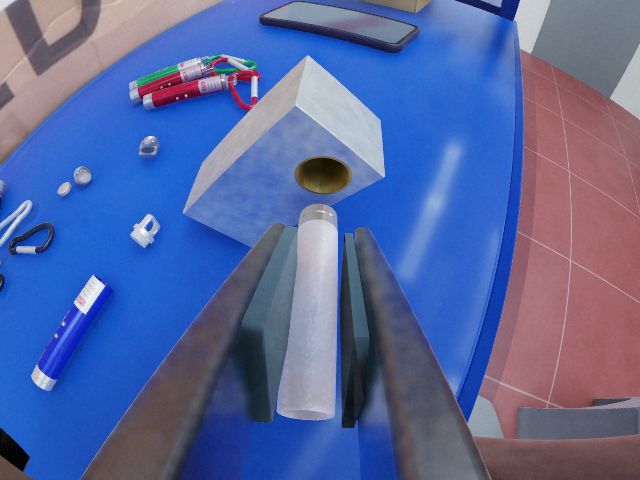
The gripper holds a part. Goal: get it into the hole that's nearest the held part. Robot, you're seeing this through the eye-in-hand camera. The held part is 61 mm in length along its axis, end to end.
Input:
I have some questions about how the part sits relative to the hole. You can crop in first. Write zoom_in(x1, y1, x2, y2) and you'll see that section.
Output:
zoom_in(190, 90, 480, 380)
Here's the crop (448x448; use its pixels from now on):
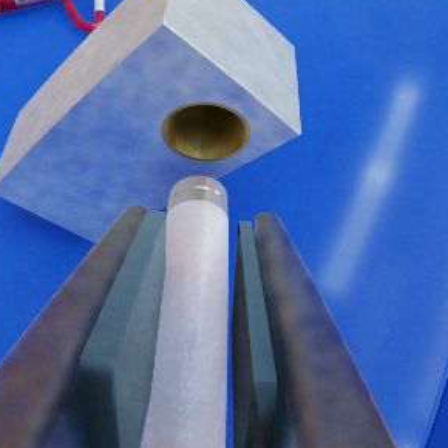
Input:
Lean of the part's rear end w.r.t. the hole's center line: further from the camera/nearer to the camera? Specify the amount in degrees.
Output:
Nearer, 12 degrees
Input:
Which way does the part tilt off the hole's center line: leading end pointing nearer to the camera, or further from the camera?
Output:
Further
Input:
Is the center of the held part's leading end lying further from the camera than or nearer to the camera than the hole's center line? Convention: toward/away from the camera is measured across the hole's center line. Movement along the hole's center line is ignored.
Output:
Further
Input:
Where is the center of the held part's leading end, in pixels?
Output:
(198,192)
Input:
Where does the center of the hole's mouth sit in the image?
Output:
(205,133)
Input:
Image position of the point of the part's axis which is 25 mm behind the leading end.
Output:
(188,290)
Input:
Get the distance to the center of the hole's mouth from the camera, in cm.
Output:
9.8 cm
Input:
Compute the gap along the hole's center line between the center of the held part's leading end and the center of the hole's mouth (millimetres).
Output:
7.5 mm
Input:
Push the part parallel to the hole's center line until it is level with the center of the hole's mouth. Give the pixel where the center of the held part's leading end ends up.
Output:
(201,165)
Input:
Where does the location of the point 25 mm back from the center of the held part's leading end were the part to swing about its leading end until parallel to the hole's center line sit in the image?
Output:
(187,304)
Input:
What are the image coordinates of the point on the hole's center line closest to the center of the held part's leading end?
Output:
(202,162)
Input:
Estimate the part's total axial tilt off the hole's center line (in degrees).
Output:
12 degrees
